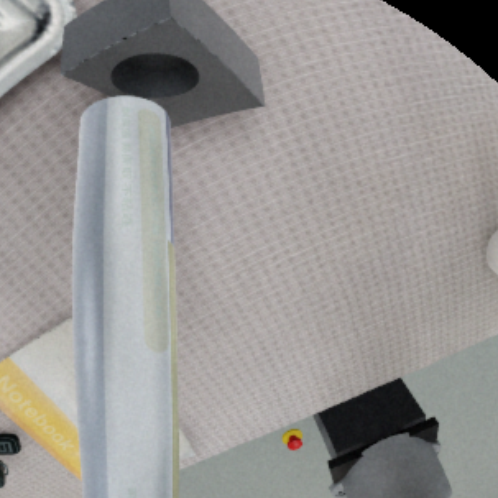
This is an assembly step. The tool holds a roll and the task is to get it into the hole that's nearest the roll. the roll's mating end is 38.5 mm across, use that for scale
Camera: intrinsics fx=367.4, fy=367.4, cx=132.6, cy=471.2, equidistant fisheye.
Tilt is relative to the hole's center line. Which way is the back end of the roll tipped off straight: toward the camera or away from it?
The back end is tipped toward the camera.
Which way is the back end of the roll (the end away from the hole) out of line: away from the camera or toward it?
Toward it
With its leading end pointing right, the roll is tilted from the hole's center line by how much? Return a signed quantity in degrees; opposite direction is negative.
-1
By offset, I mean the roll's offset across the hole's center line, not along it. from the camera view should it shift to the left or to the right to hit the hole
to the right
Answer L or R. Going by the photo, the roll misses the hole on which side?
L
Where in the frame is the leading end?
(124, 121)
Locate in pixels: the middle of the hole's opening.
(155, 77)
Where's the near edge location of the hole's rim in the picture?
(156, 53)
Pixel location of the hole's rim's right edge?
(199, 79)
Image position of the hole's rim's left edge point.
(110, 78)
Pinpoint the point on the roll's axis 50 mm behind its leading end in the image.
(126, 208)
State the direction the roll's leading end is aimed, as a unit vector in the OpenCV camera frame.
[-0.02, -0.98, -0.19]
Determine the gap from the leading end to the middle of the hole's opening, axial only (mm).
28.0 mm
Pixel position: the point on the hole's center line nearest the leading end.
(157, 121)
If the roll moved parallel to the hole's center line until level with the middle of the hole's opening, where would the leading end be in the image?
(124, 77)
